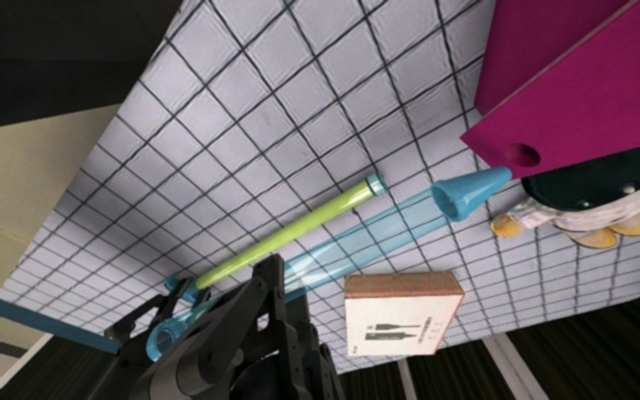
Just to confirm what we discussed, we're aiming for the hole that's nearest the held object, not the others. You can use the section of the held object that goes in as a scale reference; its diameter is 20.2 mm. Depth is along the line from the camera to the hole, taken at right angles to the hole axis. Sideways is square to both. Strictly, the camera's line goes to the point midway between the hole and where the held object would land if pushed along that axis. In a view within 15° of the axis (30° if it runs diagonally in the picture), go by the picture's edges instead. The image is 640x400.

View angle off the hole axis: 52 deg
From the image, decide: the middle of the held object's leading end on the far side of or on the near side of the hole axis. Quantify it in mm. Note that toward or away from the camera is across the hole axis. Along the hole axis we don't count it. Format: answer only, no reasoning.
8.0 mm to the far side
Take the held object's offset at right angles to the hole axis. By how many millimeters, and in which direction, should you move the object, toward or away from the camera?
8.0 mm toward the camera
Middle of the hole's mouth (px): (521, 155)
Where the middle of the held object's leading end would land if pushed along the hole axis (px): (516, 162)
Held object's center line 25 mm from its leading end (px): (471, 188)
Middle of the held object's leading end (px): (505, 172)
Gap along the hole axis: 10.3 mm
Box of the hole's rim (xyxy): [504, 143, 540, 167]
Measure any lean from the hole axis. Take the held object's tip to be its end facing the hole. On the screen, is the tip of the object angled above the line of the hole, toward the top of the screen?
No
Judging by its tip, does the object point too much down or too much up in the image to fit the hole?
down
